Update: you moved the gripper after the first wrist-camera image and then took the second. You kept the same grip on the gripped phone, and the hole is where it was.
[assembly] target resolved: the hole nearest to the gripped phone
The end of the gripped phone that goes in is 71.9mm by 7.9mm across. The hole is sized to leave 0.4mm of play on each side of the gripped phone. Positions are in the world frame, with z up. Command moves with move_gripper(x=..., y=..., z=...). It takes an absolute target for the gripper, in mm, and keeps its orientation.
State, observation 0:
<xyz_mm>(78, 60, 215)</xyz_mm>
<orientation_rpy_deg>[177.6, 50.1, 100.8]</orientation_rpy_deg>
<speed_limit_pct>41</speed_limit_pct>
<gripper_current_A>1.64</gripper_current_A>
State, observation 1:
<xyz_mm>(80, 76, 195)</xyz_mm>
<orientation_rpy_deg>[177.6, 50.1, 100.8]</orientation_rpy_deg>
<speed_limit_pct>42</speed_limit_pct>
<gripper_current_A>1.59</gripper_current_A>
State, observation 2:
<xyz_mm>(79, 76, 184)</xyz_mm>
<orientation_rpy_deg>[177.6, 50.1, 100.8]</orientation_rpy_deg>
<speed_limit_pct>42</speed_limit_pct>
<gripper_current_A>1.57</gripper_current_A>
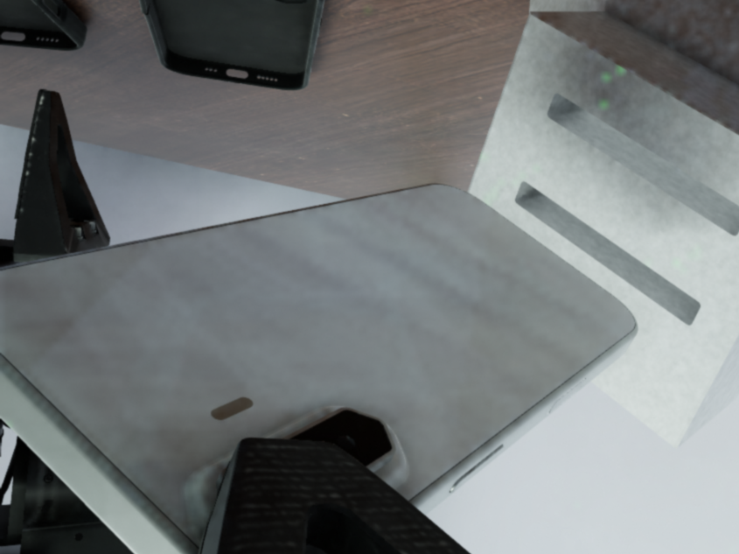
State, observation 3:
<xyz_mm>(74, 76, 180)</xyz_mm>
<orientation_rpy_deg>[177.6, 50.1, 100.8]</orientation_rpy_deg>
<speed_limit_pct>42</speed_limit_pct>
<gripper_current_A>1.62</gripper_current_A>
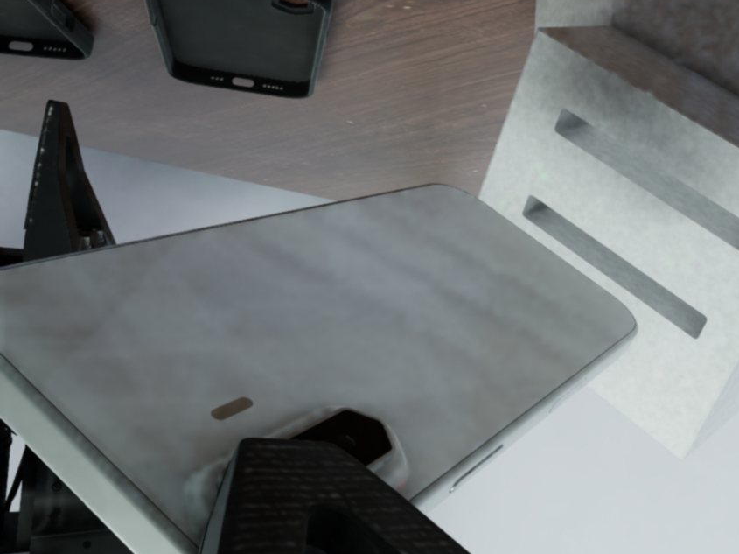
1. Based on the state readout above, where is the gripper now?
(74, 76, 180)

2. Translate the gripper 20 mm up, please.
move_gripper(x=74, y=76, z=200)

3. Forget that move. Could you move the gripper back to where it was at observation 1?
move_gripper(x=80, y=76, z=195)
